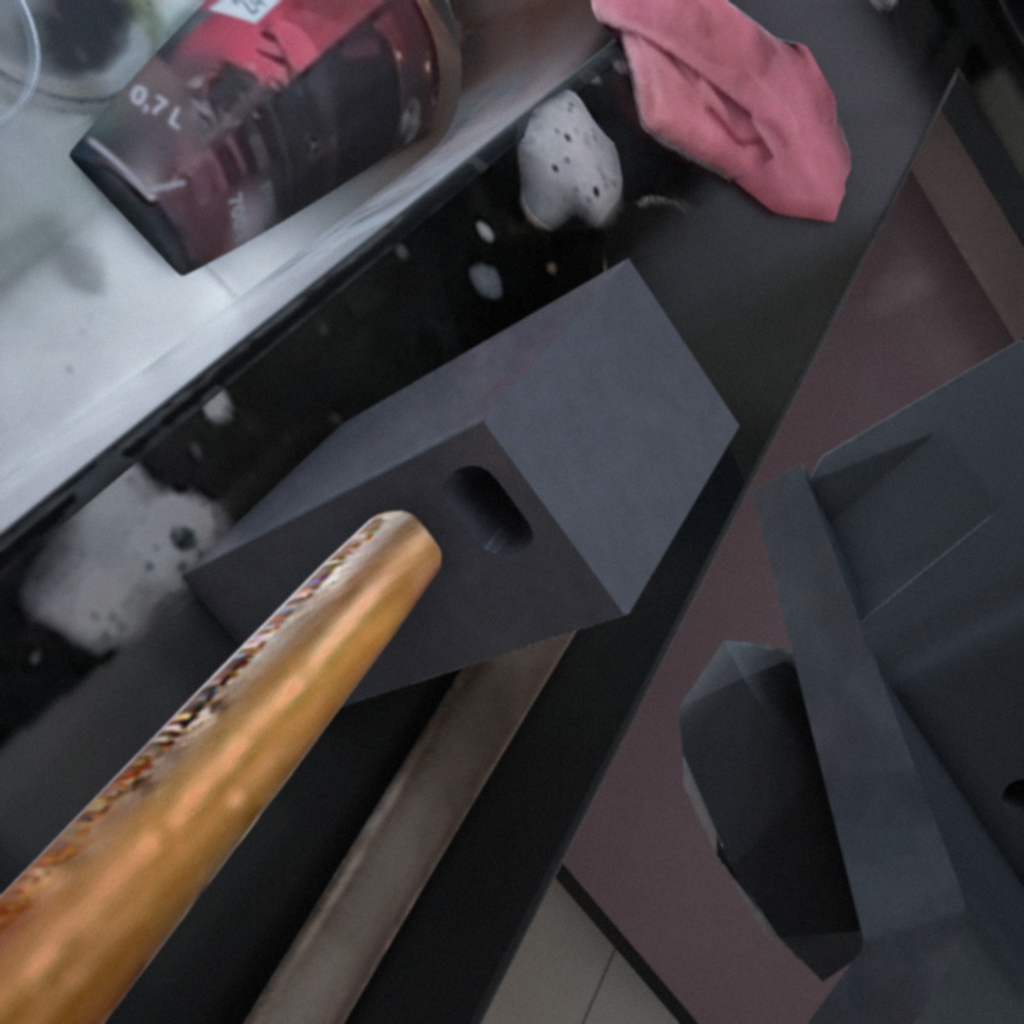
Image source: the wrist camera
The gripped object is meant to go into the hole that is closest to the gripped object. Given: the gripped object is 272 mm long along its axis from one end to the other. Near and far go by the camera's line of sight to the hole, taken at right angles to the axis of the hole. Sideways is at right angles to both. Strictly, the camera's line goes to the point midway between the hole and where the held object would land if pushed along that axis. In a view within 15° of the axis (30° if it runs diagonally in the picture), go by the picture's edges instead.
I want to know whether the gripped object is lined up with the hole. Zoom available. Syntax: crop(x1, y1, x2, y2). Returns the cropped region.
crop(230, 390, 640, 800)
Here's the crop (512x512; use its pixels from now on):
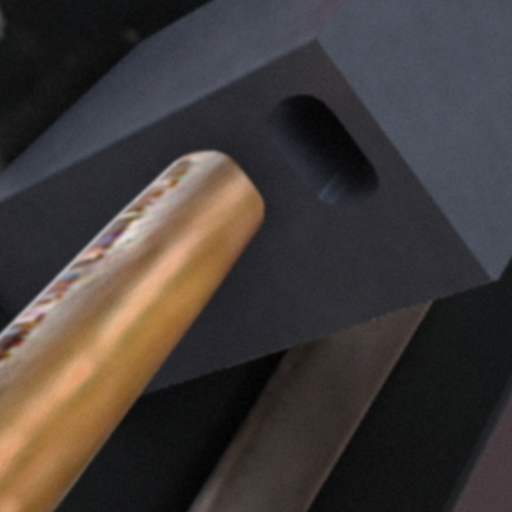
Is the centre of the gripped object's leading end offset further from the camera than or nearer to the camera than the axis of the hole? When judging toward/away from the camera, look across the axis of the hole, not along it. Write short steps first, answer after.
Leading end at (225, 184), hole at (321, 152)
Gap along the axis ≈ 9.5 mm
Pushed straight in, it lands at (266, 136)
Its miss has a component of 22.9 px further from the camera
Scale that way ≈ 6.28 px/mm
Offset = 22.9 / 6.28 = 3.6 mm
So: Further
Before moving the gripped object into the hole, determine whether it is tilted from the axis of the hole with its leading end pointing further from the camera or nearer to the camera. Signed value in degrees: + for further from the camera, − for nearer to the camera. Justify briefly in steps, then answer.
Leading end at (225, 184)
30 mm back along its center line: (66, 371)
If it were straight, that would be at (67, 367)
The difference has a component of 3.3 px further from the camera
At about 5.9 px/mm, that's 3.3 / 5.9 = 0.6 mm
Its rear end leans asin(0.6 / 30) = 1° that way, so its leading end points nearer to the camera
So: -1
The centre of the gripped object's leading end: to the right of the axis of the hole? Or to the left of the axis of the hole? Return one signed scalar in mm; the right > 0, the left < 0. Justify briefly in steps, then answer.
Leading end at (225, 184), hole at (321, 152)
Gap along the axis ≈ 9.5 mm
Pushed straight in, it lands at (266, 136)
Its miss has a component of 51.8 px to the left
Scale that way ≈ 8.99 px/mm
Offset = 51.8 / 8.99 = 5.8 mm
So: -5.8
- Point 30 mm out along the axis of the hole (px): (182, 324)
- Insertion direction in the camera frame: [0.43, -0.55, 0.71]
